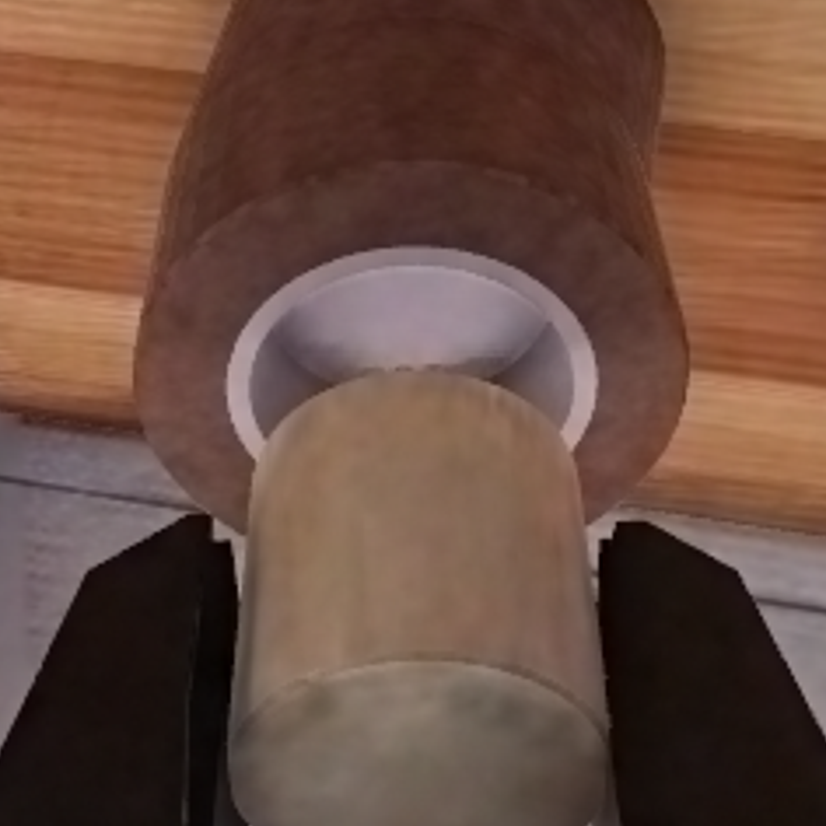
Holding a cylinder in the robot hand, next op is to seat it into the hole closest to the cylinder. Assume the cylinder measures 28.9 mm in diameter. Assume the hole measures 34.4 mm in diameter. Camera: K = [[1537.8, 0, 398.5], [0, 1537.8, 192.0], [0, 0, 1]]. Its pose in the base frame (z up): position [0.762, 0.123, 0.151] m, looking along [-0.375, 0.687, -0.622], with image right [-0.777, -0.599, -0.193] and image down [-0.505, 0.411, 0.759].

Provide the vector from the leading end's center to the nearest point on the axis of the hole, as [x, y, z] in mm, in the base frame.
[-7.2, 7.8, 2.8]

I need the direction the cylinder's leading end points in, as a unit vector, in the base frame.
[-0.01, 0.33, -0.94]

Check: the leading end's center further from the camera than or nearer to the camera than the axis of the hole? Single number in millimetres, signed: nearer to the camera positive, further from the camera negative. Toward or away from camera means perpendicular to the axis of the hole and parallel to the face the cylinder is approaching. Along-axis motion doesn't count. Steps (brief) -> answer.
Leading end at (415, 486), hole at (412, 393)
Gap along the axis ≈ 23.9 mm
Pushed straight in, it lands at (408, 314)
Its miss has a component of 79.5 px nearer to the camera
Scale that way ≈ 7.27 px/mm
Offset = 79.5 / 7.27 = 10.9 mm
=> +10.9

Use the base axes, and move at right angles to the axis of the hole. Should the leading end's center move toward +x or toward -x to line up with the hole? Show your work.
Move to the right ≈ 0.0 mm, along [-0.76, -0.62, -0.22]
Move further from the camera ≈ 10.9 mm, along [-0.65, 0.71, 0.25]
x: 0.0 × -0.76 + 10.9 × -0.65 = -7.1 mm
=> -x

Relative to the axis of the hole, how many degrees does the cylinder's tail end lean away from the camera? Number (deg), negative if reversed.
0

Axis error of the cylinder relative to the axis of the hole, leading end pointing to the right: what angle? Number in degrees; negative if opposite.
+1
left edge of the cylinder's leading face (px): (253, 490)
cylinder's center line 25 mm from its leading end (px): (419, 728)
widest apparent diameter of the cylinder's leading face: 324 px
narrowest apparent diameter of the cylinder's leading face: 228 px
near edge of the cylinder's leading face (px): (410, 364)
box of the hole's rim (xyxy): [249, 265, 574, 507]
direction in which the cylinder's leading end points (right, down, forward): [-0.01, -0.58, 0.82]
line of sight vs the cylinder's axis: 46 degrees
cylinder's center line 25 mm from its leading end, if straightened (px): (424, 728)
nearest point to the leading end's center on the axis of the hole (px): (418, 569)
